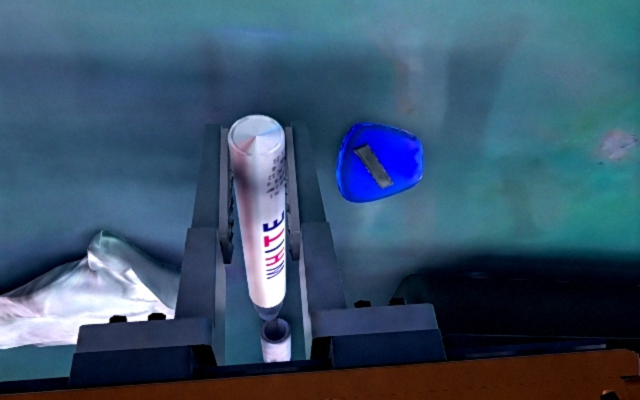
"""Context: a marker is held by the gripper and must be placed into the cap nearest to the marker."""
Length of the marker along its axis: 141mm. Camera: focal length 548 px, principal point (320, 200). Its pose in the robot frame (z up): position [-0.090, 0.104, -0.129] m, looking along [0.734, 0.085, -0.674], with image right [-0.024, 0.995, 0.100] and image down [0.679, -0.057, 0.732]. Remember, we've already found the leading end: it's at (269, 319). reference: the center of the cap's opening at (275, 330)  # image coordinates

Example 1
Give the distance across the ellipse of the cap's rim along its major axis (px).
22
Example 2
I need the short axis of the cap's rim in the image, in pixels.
20
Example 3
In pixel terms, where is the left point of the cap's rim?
(264, 331)
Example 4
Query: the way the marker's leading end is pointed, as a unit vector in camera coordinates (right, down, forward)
[-0.05, 0.56, 0.83]
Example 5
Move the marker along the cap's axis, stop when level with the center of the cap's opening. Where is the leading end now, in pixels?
(270, 326)
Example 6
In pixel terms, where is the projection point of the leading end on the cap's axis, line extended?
(274, 323)
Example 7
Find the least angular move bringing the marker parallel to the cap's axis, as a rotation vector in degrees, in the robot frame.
[0, -9, 1]
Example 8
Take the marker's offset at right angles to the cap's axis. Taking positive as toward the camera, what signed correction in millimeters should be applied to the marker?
+2.5 mm
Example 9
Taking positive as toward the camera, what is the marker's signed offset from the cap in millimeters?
-2.5 mm
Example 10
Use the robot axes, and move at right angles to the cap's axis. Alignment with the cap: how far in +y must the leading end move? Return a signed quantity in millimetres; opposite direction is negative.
2.5
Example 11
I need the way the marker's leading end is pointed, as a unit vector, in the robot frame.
[0.99, -0.01, -0.16]
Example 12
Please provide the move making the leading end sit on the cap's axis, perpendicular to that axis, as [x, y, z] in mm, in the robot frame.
[0.0, 2.5, 2.4]
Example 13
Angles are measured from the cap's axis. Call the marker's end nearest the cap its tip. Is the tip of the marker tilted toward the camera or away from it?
away
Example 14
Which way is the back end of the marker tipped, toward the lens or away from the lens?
Toward the lens
